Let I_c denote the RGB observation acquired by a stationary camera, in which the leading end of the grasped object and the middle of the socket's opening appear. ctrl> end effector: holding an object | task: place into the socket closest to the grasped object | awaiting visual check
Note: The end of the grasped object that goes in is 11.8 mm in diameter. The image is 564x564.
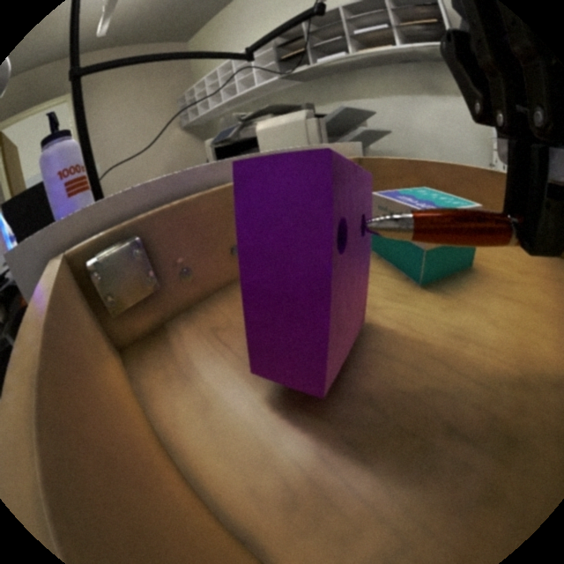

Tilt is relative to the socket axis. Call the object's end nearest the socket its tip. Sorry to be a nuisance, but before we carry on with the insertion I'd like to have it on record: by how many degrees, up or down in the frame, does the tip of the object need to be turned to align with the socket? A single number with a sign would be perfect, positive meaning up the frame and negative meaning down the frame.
+5°
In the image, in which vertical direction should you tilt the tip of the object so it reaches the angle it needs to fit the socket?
Up
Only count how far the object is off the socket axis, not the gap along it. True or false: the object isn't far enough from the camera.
False
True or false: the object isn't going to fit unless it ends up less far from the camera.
True
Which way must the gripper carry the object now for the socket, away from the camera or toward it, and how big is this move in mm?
Toward the camera, 2.5 mm.
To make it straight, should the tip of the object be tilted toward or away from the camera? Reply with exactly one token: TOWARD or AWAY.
AWAY
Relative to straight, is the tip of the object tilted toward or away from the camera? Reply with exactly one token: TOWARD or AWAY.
TOWARD
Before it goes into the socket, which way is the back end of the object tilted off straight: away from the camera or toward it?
The back end is tilted 13° away from the camera.
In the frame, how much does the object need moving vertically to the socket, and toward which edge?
3.8 mm, toward the bottom edge
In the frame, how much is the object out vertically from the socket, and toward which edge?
3.8 mm, toward the top edge
